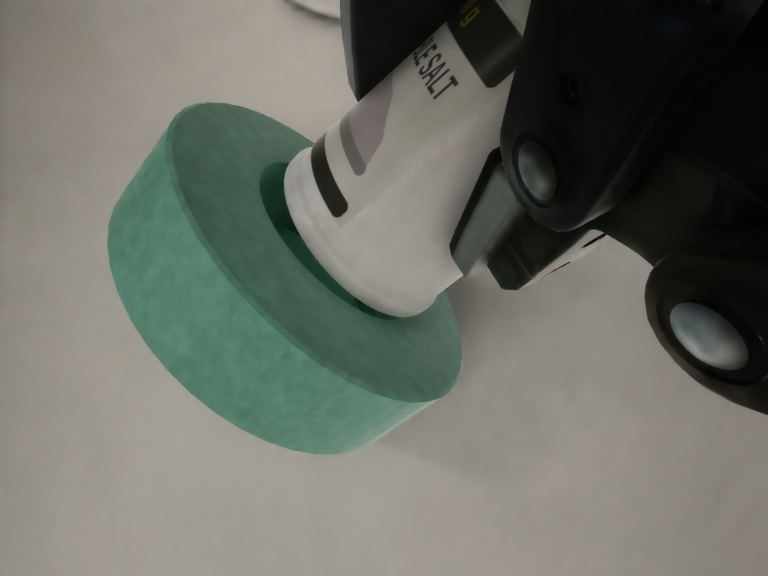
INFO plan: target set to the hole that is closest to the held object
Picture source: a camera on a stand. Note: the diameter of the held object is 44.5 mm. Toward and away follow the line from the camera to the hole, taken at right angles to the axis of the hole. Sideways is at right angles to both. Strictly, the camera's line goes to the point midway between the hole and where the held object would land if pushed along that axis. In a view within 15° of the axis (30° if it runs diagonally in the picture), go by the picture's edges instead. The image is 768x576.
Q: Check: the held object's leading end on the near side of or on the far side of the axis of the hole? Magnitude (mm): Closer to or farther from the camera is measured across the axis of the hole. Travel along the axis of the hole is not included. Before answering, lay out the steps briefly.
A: Leading end at (361, 235), hole at (345, 238)
Gap along the axis ≈ 2.4 mm
Pushed straight in, it lands at (354, 241)
Its miss has a component of 4.1 px to the far side
Scale that way ≈ 1.71 px/mm
Offset = 4.1 / 1.71 = 2.4 mm
Final answer: far side, 2.4 mm
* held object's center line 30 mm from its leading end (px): (466, 149)
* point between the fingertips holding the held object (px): (454, 161)
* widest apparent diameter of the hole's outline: 205 px
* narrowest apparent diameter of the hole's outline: 81 px
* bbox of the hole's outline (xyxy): [259, 162, 414, 319]
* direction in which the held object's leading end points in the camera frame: [-0.72, 0.51, 0.48]
